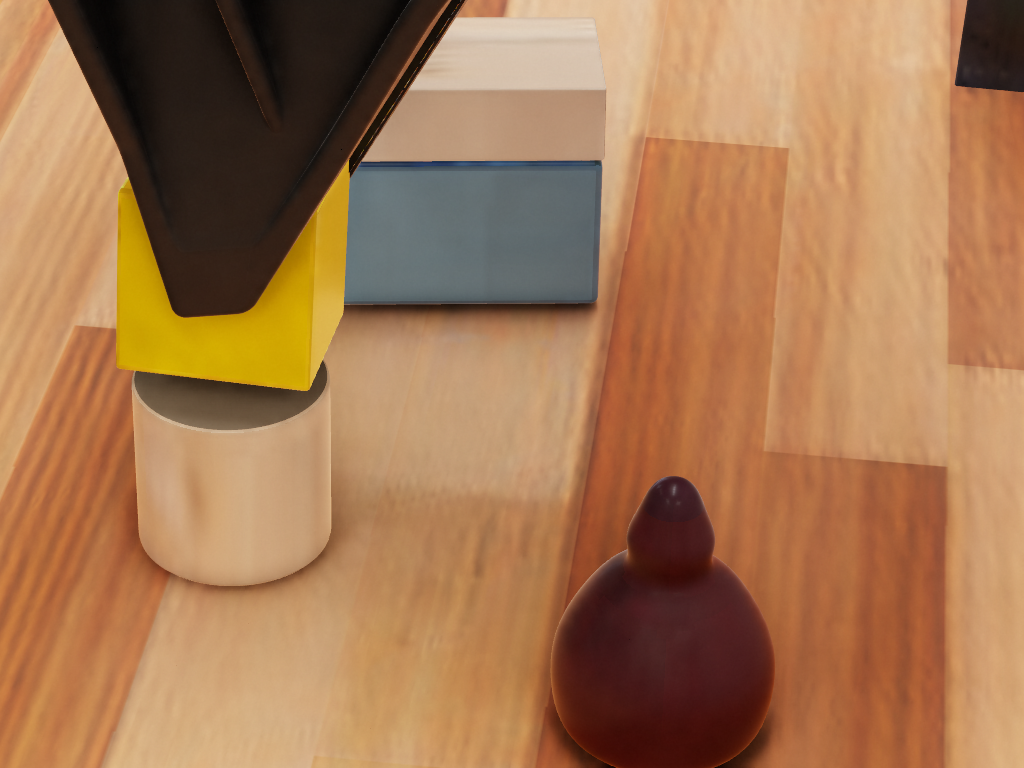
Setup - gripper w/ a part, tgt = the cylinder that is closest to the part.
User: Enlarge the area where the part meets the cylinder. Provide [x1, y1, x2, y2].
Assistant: [60, 150, 480, 570]
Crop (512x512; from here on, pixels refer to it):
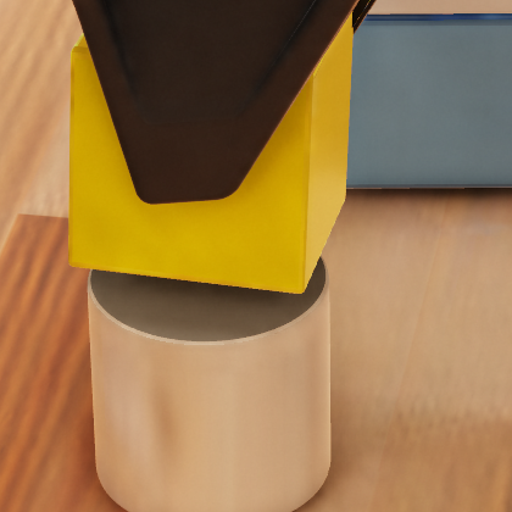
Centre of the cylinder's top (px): (208, 275)
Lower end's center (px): (209, 233)
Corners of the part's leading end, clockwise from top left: (121, 173), (346, 199), (303, 297), (66, 269)
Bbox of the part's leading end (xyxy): [66, 173, 346, 297]

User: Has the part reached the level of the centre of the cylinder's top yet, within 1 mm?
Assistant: No
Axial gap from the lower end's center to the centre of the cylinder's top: 7 mm
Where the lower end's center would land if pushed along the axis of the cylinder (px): (211, 277)

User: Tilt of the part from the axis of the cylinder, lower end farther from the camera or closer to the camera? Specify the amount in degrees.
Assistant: 6 degrees closer

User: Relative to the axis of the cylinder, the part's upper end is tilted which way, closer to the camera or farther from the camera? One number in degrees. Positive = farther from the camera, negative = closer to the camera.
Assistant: 6

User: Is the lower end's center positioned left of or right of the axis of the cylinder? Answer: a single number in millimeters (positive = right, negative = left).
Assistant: 0

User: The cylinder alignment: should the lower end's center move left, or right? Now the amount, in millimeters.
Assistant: 0 mm

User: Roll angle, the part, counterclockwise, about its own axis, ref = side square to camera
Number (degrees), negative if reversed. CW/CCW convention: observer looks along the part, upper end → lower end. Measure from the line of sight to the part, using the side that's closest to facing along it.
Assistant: -12

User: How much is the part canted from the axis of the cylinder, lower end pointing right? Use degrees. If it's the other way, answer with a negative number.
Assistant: -3
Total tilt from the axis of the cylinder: 7 degrees
